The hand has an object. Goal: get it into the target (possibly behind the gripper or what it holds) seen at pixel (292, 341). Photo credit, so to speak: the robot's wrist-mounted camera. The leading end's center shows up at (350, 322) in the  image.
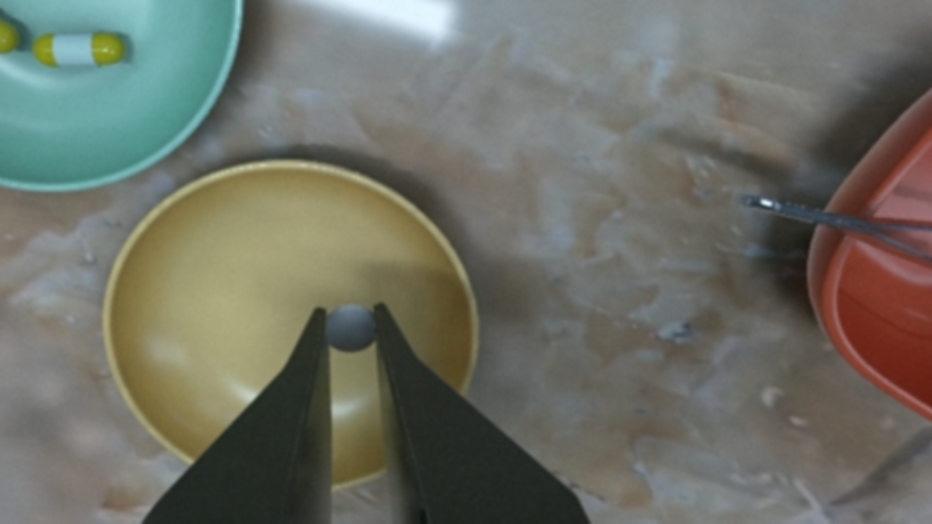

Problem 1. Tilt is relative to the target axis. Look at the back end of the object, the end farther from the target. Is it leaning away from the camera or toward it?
Away

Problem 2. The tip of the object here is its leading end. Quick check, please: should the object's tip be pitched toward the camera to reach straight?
No

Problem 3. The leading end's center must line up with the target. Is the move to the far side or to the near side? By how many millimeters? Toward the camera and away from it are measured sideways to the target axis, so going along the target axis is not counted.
far side, 15.9 mm

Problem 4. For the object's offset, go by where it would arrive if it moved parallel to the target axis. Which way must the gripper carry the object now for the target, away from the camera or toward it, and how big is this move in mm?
Away from the camera, 15.9 mm.

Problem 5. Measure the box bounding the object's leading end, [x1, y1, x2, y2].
[323, 300, 377, 342]

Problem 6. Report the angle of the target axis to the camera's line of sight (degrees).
32°

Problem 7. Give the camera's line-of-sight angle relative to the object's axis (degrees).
40°

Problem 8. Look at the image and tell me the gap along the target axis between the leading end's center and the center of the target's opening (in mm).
12.9 mm

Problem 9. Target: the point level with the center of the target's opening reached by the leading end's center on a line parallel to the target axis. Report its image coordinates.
(353, 297)

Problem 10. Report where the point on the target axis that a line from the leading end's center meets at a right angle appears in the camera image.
(284, 369)
